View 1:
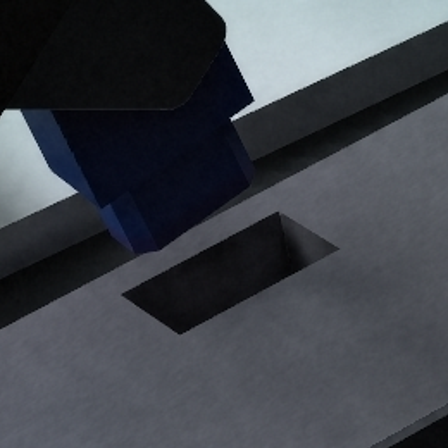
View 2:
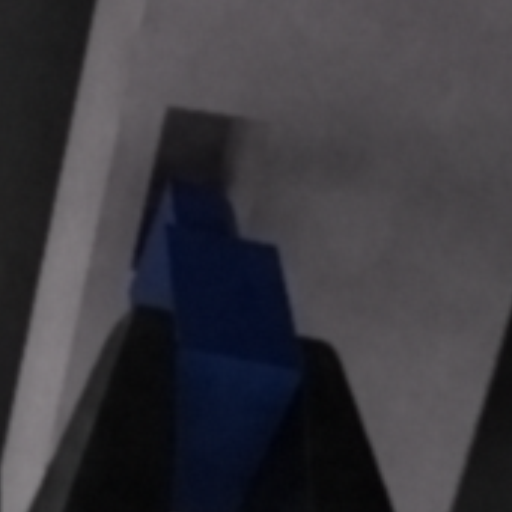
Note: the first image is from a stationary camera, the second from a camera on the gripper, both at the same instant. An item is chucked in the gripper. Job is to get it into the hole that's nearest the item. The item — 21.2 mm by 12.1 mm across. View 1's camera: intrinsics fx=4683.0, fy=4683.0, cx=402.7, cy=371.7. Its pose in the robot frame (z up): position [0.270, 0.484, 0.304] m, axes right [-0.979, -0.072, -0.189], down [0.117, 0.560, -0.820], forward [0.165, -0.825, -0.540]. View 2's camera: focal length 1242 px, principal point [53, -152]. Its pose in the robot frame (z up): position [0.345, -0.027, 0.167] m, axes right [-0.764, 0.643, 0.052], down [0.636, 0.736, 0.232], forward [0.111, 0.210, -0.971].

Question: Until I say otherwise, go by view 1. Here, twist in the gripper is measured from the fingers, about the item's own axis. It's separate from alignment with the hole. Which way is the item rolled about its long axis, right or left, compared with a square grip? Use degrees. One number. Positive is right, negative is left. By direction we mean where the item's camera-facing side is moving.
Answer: 1
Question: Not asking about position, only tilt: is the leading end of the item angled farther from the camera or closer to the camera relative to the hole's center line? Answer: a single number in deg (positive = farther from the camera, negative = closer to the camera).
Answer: 4
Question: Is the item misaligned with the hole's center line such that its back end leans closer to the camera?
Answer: Yes
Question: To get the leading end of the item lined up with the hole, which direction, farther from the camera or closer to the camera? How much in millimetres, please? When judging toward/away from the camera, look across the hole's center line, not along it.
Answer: Closer, 2.2 mm
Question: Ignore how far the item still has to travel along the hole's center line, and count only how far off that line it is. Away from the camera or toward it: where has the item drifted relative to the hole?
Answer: Away from it
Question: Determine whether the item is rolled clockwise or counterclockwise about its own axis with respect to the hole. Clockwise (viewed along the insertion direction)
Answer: Clockwise
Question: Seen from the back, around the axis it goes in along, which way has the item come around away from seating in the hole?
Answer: Clockwise
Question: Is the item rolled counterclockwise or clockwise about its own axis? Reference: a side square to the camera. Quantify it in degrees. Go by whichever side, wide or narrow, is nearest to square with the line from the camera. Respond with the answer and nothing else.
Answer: Counterclockwise, 16 deg
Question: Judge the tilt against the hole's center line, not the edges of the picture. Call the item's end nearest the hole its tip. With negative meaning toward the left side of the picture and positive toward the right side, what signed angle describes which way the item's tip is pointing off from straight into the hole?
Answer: +10°
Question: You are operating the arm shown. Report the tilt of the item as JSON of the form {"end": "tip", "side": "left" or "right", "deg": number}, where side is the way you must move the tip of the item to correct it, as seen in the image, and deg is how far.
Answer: {"end": "tip", "side": "left", "deg": 10}
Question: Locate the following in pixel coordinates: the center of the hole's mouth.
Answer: [229, 271]
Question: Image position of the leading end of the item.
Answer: [187, 206]
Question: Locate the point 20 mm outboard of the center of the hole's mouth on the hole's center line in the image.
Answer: [191, 120]
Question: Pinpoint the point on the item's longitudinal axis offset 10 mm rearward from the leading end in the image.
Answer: [153, 138]
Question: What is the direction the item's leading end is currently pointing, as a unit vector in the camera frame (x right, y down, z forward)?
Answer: [0.35, 0.73, 0.59]
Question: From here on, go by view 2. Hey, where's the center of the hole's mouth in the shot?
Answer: [200, 197]
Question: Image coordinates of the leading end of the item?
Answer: [182, 242]
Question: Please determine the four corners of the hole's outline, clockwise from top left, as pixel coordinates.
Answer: [166, 105], [272, 121], [232, 284], [129, 270]
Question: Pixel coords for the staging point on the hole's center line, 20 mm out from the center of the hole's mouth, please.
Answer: [232, 294]
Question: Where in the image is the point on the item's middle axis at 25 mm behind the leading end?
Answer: [206, 426]
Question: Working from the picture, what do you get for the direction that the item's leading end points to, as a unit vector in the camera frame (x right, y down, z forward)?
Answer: [0.00, -0.41, 0.91]
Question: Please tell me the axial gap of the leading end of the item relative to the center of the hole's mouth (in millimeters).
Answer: 8.3 mm
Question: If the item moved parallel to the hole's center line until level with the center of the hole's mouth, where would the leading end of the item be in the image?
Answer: [171, 204]
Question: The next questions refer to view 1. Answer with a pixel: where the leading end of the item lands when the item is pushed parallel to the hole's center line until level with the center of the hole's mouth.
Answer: [203, 268]
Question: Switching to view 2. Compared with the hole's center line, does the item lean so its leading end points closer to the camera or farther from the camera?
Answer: Closer
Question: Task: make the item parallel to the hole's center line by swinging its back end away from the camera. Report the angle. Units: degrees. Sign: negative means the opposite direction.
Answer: -9
